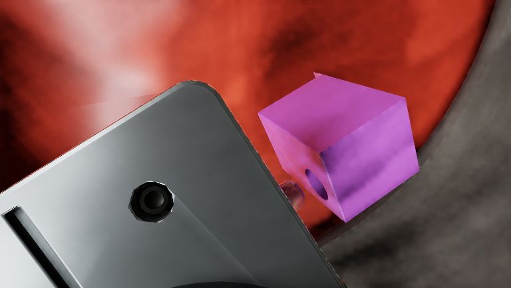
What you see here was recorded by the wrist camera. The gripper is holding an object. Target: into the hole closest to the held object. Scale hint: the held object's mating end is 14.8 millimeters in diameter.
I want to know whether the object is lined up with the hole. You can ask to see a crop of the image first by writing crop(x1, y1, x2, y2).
crop(240, 110, 340, 210)
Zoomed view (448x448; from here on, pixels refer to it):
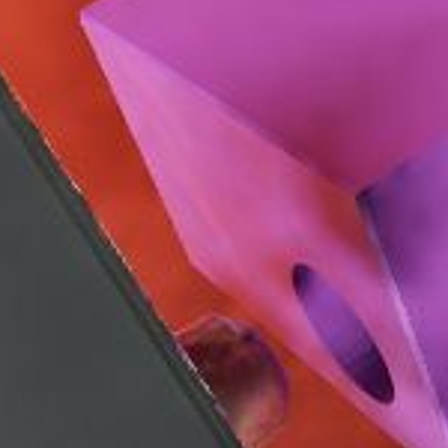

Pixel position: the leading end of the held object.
[271, 353]

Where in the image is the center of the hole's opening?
[341, 333]

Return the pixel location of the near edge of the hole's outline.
[361, 321]

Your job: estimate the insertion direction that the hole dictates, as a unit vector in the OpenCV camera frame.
[0.84, -0.52, 0.18]

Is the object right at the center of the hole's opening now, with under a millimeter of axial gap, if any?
no

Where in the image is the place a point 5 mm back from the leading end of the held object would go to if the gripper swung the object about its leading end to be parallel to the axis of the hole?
[231, 380]

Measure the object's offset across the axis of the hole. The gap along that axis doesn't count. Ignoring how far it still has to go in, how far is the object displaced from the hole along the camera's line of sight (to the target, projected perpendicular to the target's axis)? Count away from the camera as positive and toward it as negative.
-2 mm

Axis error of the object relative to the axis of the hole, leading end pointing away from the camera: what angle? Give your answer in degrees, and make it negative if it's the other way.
-1

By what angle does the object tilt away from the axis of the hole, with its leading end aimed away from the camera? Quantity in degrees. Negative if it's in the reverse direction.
-1
